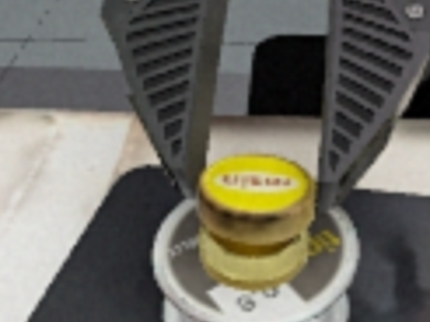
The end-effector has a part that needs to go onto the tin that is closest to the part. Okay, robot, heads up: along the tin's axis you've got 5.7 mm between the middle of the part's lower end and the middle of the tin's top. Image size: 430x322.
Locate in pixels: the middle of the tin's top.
(253, 221)

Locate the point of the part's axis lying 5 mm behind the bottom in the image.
(256, 191)

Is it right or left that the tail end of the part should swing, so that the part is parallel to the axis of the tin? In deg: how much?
2 degrees left

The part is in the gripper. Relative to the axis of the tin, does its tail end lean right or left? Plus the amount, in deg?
2 degrees right

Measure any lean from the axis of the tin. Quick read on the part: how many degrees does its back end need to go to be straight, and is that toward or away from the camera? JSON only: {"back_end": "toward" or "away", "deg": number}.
{"back_end": "toward", "deg": 10}

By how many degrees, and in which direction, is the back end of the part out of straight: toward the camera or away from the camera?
10°, away from the camera

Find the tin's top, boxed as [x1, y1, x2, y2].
[203, 186, 304, 260]

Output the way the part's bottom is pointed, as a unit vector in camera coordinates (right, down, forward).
[0.00, 0.90, 0.43]

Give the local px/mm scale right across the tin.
3.8

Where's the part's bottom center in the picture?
(255, 207)

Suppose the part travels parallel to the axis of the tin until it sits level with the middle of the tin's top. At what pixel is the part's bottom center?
(255, 222)
